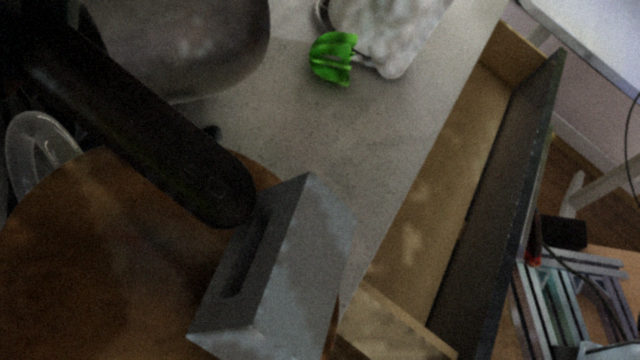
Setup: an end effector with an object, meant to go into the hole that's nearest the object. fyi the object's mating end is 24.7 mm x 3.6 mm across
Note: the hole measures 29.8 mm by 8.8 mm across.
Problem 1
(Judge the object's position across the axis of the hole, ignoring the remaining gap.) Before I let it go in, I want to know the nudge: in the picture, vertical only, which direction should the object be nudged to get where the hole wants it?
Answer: Down
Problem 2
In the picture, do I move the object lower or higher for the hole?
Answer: Move it lower in the picture.
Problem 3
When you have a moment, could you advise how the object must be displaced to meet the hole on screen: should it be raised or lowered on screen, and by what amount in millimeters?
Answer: Lowered, 8.9 mm
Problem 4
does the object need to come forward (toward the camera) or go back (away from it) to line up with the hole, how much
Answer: forward, 12.8 mm
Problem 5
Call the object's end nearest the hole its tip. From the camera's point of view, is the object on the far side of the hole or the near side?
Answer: The far side
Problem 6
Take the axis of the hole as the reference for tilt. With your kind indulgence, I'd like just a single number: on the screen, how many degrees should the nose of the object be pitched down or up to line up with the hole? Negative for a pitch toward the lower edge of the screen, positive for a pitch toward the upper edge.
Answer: -2°
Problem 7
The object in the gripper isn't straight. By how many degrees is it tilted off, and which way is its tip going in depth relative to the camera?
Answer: 3°, tip toward the camera
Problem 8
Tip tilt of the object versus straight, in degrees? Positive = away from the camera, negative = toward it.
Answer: -3°
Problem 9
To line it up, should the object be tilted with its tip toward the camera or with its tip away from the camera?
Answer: Tilt it 3° with its tip away from the camera.
